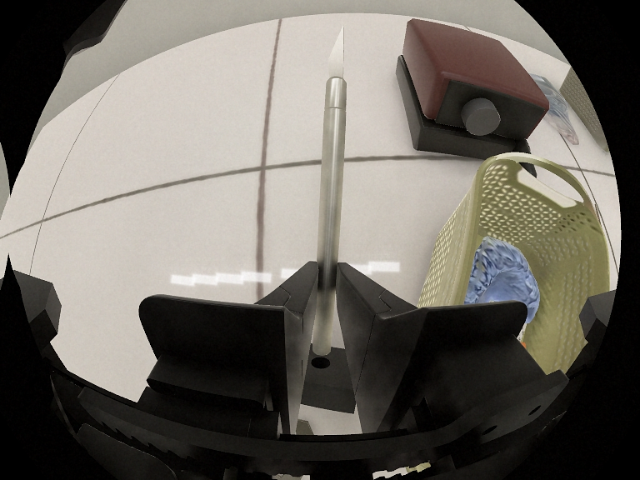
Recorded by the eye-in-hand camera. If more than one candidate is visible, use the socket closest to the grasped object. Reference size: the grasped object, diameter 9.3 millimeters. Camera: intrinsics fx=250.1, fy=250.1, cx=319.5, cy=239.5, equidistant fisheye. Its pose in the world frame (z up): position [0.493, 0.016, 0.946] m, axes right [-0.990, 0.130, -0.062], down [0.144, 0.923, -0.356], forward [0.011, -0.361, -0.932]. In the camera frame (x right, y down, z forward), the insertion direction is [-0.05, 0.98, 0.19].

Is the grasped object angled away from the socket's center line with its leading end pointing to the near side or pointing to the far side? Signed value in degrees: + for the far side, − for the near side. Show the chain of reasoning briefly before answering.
Leading end at [321, 351]
50 mm back along its center line: [327, 259]
If it were straight, that would be at [327, 258]
The difference has a component of 0.6 px to the near side
At about 0.6 px/mm, that's 0.6 / 0.6 = 1.0 mm
Its rear end leans asin(1.0 / 50) = 1° that way, so its leading end points to the far side
Final answer: 1

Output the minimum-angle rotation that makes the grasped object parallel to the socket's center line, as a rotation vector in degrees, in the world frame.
[1, 0, 0]

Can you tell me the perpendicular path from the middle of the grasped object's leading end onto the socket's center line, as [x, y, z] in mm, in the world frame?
[-0.2, -1.5, -2.4]

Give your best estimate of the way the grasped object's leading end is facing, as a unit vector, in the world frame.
[0.19, 0.82, -0.54]

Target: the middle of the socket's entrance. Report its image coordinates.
[320, 362]

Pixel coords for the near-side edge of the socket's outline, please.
[320, 368]

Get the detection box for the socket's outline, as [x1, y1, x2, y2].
[311, 357, 330, 368]

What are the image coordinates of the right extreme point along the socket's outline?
[330, 363]

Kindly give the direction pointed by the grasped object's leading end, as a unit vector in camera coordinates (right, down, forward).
[-0.05, 0.98, 0.21]

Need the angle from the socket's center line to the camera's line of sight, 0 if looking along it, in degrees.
51°

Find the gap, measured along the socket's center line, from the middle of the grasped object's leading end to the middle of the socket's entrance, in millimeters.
10.3 mm

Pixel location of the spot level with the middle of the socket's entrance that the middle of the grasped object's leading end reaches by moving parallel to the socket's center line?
[320, 365]
